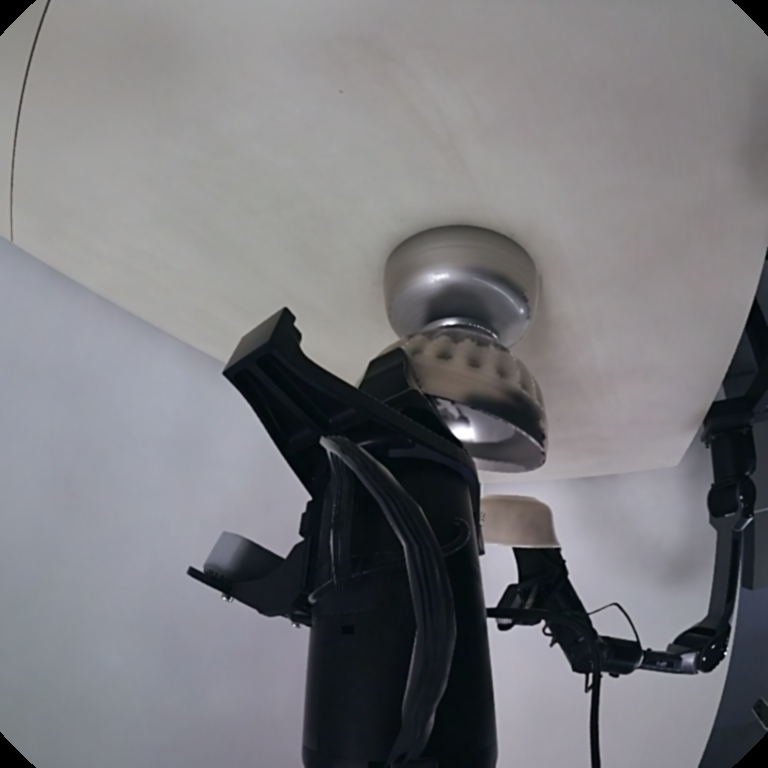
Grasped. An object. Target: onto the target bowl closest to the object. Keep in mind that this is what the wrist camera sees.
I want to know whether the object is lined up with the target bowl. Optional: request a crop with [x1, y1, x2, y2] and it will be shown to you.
[380, 270, 570, 460]
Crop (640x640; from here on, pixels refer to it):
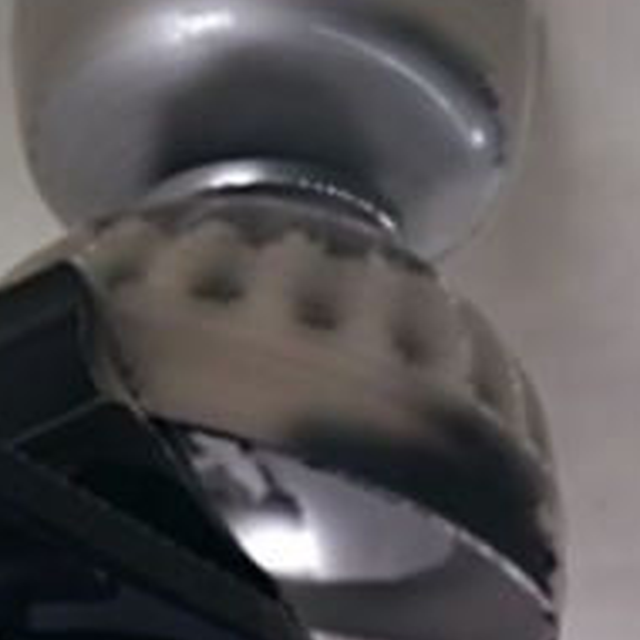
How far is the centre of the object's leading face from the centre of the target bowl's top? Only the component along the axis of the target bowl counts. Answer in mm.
16.9 mm
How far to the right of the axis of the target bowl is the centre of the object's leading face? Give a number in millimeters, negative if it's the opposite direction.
7.7
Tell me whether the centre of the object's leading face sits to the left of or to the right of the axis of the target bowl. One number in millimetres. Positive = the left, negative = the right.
-7.7
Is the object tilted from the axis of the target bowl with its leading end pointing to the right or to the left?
Right
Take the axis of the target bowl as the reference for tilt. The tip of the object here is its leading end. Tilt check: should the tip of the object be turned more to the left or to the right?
left
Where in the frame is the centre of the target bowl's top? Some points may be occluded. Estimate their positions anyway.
(267, 259)
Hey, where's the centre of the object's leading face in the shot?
(300, 286)
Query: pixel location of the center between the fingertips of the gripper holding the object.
(38, 311)
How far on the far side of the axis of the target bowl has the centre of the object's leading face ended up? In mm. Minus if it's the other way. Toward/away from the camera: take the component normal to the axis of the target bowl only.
-17.3
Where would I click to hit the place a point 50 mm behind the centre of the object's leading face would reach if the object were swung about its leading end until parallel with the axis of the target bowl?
(294, 503)
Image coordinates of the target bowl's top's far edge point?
(267, 323)
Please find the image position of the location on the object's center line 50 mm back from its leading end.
(238, 493)
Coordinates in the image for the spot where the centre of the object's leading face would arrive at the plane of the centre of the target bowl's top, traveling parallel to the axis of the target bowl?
(301, 220)
